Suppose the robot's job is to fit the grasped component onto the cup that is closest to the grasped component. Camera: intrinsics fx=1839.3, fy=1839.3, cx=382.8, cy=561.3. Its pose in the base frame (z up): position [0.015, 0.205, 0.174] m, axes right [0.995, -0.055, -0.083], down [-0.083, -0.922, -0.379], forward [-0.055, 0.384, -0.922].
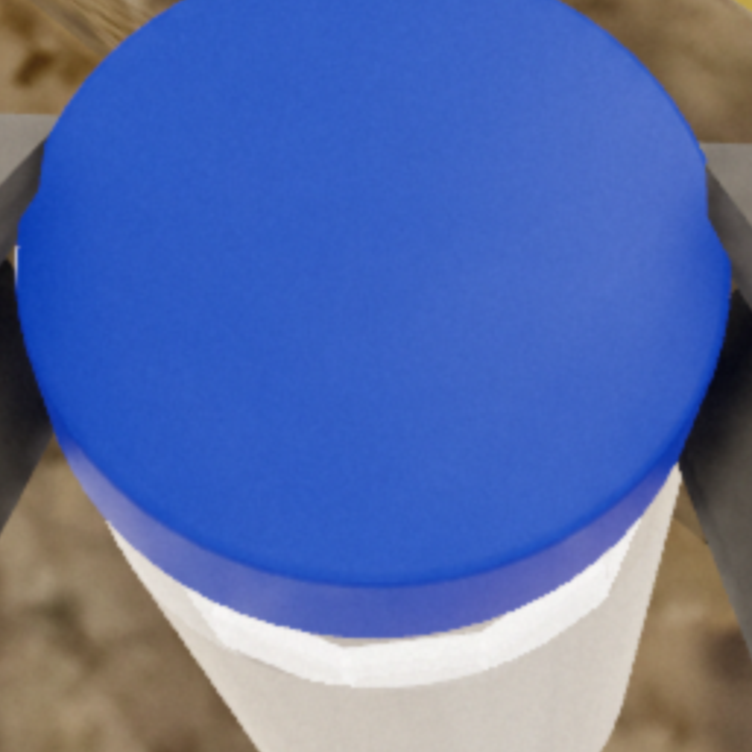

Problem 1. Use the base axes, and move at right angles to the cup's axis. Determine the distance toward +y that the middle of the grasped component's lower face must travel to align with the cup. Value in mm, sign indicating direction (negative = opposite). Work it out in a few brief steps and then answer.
Move to the right ≈ 0.0 mm, along [1.00, 0.10, 0.00]
Move away from the viewer ≈ -1.7 mm, along [-0.10, 1.00, 0.00]
y: 0.0 × 0.1 + -1.7 × 1.0 = -1.7 mm
Answer: -1.7

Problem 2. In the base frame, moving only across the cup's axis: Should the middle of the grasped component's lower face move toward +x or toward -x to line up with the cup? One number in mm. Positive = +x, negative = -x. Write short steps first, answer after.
Move to the right ≈ 0.0 mm, along [1.00, 0.10, 0.00]
Move away from the viewer ≈ -1.7 mm, along [-0.10, 1.00, 0.00]
x: 0.0 × 1.0 + -1.7 × -0.1 = 0.2 mm
Answer: 0.2

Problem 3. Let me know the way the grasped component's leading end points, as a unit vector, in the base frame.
[-0.10, 0.05, -0.99]

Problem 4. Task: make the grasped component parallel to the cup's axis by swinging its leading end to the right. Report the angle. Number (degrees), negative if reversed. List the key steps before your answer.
Leading end at (372, 320)
10 mm back along its center line: (374, 247)
If it were straight, that would be at (358, 241)
The difference has a component of 14.9 px to the right
At about 15.8 px/mm, that's 14.9 / 15.8 = 0.9 mm
Its tail end leans asin(0.9 / 10) = 5° that way, so its leading end points to the left
Answer: 5

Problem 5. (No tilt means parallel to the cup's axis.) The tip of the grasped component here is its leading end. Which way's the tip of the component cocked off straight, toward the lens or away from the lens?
Away

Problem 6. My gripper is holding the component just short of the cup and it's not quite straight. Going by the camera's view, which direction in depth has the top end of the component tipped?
Toward the camera

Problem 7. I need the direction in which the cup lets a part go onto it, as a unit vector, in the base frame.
[0.00, 0.00, -1.00]

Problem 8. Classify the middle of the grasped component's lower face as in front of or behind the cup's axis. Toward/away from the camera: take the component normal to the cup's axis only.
Behind
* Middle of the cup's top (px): (388, 411)
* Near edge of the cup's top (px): (433, 663)
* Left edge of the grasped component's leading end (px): (38, 365)
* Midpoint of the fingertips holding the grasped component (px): (372, 266)

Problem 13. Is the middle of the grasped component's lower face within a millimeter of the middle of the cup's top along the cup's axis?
No
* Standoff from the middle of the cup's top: 10.4 mm
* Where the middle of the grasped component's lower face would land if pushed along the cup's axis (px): (384, 391)
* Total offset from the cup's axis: 1.7 mm
